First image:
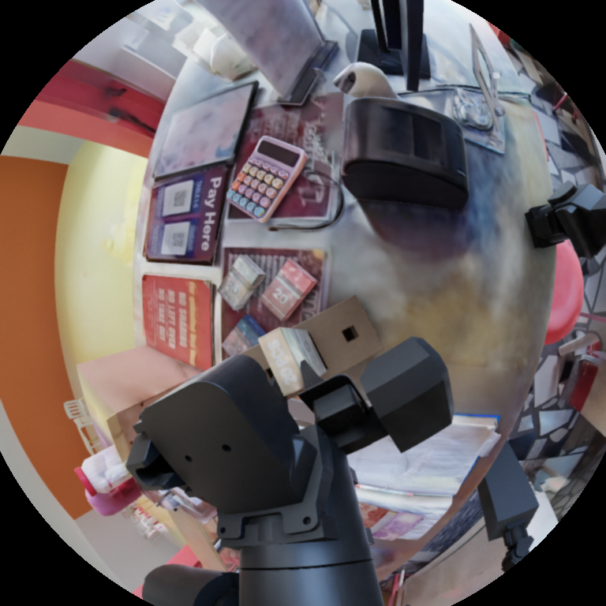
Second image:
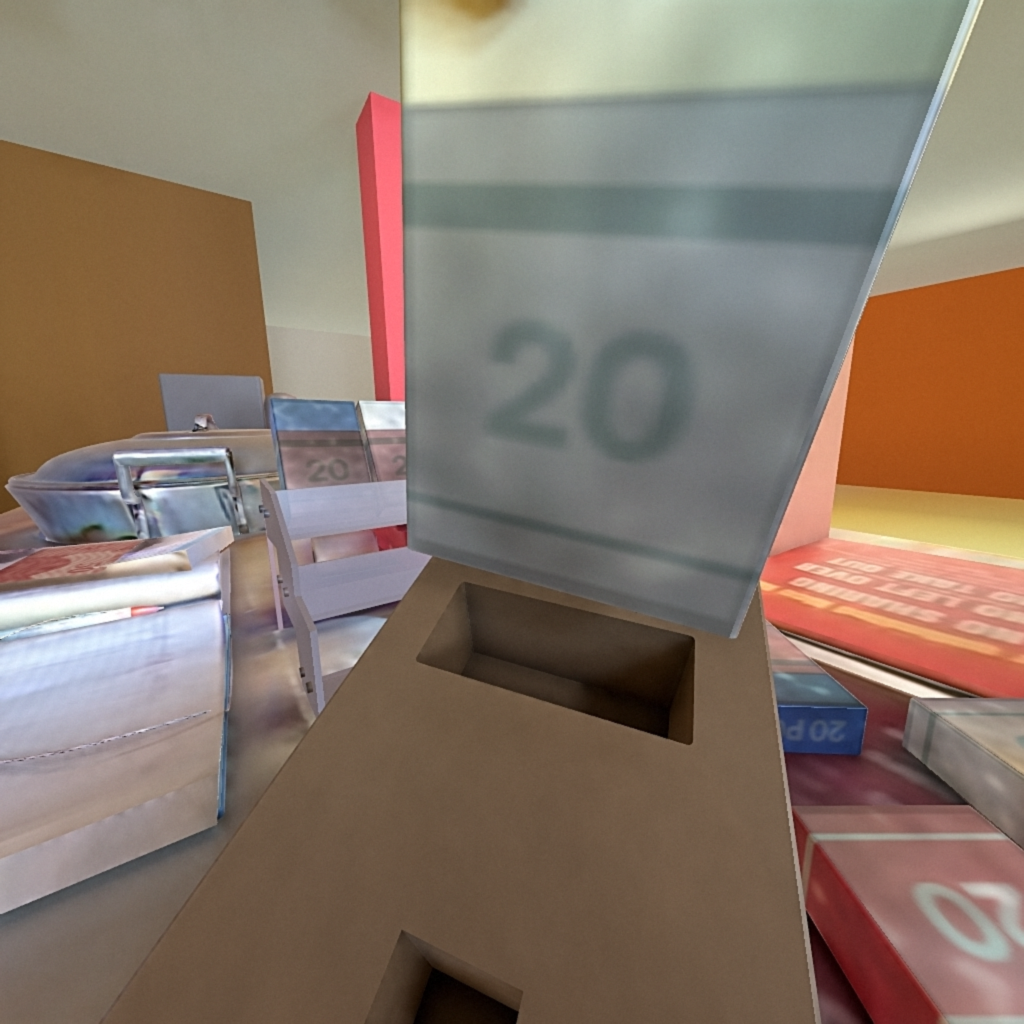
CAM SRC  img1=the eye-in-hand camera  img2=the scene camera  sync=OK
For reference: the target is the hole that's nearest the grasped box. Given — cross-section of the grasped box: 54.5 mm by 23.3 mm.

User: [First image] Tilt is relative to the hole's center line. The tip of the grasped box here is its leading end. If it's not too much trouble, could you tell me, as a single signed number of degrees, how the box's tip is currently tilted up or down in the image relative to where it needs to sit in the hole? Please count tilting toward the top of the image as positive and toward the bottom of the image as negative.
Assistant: +4°

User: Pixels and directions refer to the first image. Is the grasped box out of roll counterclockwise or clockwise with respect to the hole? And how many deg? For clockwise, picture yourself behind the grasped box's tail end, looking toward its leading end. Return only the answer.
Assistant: Clockwise, 1°

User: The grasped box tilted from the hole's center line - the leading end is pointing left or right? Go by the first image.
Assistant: Right
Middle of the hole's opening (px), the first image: (310, 354)
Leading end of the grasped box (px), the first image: (308, 354)
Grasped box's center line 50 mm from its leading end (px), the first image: (294, 358)
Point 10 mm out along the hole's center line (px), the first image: (310, 354)
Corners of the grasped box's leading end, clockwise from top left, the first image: (289, 338), (306, 329), (327, 371), (309, 379)
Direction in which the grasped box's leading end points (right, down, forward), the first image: [0.28, 0.14, 0.95]
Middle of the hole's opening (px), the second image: (556, 648)
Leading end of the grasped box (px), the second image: (569, 557)
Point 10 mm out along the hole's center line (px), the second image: (558, 618)
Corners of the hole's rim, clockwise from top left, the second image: (461, 581), (695, 636), (693, 746), (414, 661)
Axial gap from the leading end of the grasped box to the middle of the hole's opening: 24.9 mm
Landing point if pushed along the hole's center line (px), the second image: (564, 641)
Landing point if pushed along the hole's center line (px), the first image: (308, 354)
